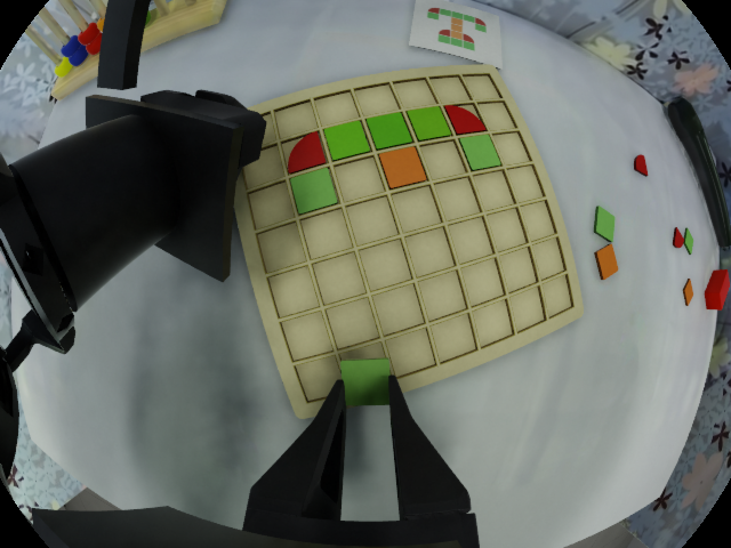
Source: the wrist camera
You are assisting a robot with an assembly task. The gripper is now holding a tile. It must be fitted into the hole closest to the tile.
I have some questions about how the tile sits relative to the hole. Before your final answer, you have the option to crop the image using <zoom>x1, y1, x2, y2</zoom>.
<zoom>300, 320, 420, 440</zoom>
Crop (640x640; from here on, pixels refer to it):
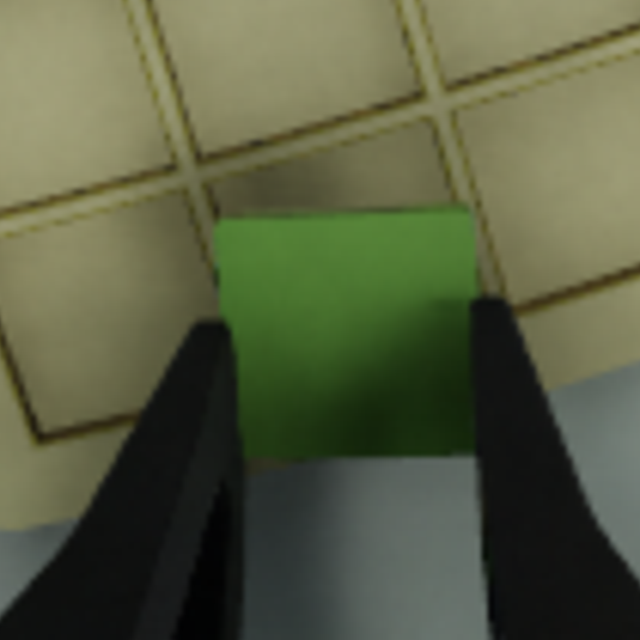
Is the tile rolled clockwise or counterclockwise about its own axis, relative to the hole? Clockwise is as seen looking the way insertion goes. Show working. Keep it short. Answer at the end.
Across its leading end, its midline runs from (230, 332) to (482, 324)
Matched to the hole, that would run from (235, 357) to (478, 298)
So it's rolled about 12° clockwise
Final answer: clockwise
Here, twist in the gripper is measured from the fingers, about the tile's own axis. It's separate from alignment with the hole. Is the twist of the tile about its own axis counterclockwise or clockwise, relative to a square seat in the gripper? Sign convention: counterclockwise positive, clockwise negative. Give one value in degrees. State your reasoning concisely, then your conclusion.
Across its leading end, its midline runs from (230, 332) to (482, 324)
Square in the fingers, that would run from (230, 330) to (482, 325)
So it's rolled about 1° counterclockwise
Final answer: 1
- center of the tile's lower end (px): (354, 329)
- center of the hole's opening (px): (350, 256)
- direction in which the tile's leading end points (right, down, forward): [0.14, 0.10, 0.99]
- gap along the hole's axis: 26.9 mm
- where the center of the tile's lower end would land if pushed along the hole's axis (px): (344, 252)
